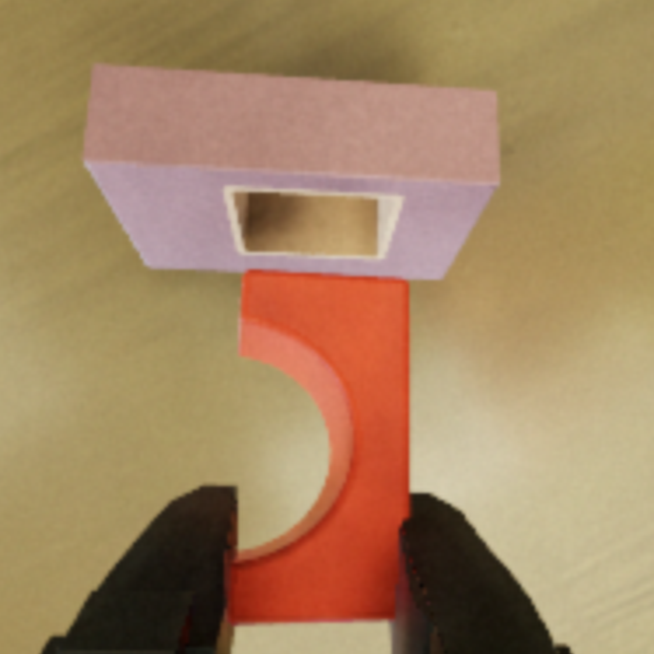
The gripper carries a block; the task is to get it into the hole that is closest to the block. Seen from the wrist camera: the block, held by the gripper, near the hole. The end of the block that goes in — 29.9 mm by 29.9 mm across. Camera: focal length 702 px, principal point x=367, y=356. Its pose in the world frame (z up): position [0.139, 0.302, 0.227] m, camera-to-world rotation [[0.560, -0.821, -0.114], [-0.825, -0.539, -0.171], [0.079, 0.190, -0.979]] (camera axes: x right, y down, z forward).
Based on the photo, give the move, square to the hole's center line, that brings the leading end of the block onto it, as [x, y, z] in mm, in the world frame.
[-8.1, -3.3, -19.4]

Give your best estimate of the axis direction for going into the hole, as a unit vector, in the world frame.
[0.78, 0.48, -0.41]

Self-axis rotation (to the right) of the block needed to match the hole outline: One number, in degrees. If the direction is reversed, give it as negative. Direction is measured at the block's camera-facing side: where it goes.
-6

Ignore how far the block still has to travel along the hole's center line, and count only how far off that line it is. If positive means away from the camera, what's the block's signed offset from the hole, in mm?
-21 mm

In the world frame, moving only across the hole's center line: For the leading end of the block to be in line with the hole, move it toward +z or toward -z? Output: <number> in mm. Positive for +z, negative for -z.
-19

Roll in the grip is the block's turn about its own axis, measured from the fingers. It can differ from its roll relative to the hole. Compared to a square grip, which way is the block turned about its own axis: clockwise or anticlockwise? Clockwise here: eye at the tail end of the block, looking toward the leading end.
clockwise

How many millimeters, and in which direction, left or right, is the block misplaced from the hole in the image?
2 mm, right

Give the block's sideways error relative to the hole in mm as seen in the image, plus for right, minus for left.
+2 mm

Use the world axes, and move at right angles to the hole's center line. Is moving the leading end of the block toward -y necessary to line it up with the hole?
yes

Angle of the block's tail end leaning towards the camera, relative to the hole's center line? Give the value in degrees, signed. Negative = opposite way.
-1

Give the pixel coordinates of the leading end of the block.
x=318, y=296

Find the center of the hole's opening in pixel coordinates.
x=312, y=227

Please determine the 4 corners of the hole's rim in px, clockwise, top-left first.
x=231, y=190, x=395, y=198, x=378, y=257, x=244, y=251

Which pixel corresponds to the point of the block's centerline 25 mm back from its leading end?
x=316, y=423

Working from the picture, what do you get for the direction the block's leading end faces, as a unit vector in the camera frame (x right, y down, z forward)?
[0.00, -0.98, 0.21]

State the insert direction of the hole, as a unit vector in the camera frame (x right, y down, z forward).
[0.01, -0.97, 0.23]

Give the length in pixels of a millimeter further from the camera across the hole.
1.7

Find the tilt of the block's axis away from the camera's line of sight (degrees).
73

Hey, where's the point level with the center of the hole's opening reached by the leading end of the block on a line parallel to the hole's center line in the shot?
x=321, y=185
